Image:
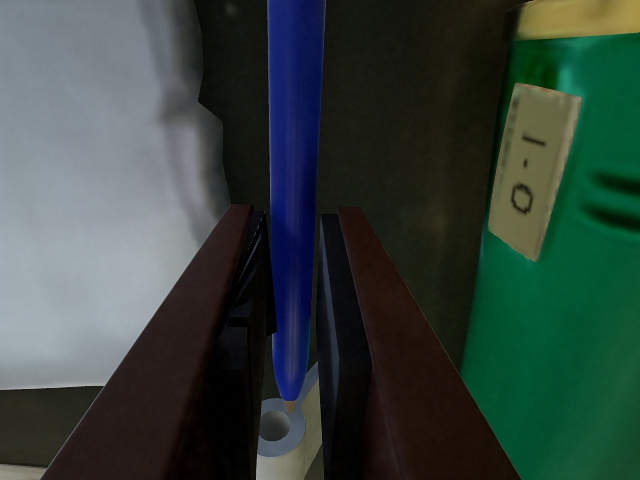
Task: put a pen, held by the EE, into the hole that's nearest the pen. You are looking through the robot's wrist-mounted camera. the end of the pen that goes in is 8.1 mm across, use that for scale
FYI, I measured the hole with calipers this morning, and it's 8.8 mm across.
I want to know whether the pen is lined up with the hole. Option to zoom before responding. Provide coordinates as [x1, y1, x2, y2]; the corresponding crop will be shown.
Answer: [210, 320, 370, 480]
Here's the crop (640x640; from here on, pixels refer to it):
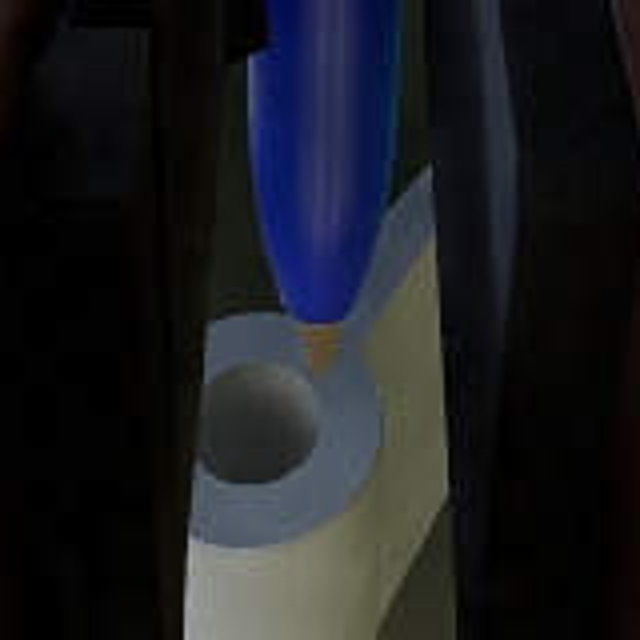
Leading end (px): x=318, y=379
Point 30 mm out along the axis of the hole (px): x=244, y=74
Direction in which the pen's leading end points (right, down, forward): [-0.05, 0.89, 0.46]
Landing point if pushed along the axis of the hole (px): x=318, y=442

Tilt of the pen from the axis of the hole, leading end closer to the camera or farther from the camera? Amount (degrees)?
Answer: 0°
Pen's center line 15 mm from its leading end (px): x=321, y=209

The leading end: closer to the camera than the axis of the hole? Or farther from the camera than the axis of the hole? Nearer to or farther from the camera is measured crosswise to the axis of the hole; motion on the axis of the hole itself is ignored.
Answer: Closer

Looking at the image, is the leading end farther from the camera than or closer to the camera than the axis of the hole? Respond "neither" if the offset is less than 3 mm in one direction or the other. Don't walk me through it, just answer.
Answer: neither
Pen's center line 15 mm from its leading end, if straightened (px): x=318, y=208
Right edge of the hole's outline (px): x=322, y=416
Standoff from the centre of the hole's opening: 6.2 mm
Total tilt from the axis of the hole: 1°
